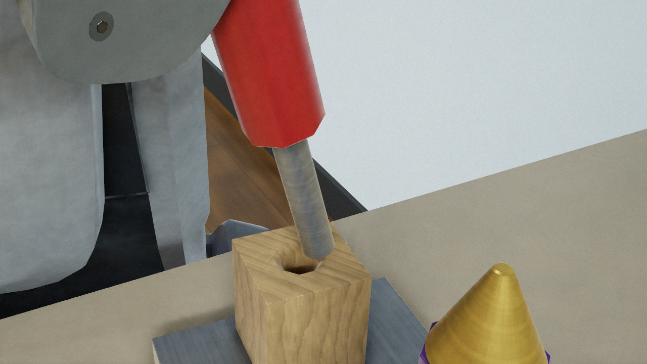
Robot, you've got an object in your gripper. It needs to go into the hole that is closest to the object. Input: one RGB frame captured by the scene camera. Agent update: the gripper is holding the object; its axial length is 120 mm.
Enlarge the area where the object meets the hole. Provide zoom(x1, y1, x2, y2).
zoom(260, 144, 480, 364)
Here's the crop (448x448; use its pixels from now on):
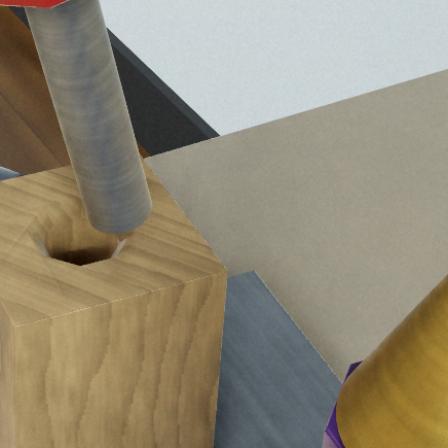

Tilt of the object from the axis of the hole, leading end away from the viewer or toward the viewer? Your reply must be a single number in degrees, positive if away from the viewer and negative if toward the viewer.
7

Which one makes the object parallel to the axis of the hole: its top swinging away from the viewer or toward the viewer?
Away

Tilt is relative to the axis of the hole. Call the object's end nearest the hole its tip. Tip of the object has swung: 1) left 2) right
2

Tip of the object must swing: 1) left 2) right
1

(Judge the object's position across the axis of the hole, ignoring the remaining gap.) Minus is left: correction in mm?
-5.2 mm

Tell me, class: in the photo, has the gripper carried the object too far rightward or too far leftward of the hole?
It has carried it too far rightward.

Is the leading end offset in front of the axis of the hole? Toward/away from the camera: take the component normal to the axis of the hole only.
Yes

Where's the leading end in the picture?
(120, 213)

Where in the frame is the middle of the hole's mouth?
(80, 230)

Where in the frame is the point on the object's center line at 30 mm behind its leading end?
(69, 32)

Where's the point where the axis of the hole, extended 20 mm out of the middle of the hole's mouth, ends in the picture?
(82, 107)

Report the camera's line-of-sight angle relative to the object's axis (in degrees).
46°

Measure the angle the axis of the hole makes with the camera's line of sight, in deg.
52°

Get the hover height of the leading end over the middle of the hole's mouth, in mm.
8.3 mm

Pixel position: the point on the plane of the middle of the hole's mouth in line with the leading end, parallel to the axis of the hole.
(119, 263)

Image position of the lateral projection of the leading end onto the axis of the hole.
(81, 180)

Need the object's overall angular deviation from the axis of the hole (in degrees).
15°
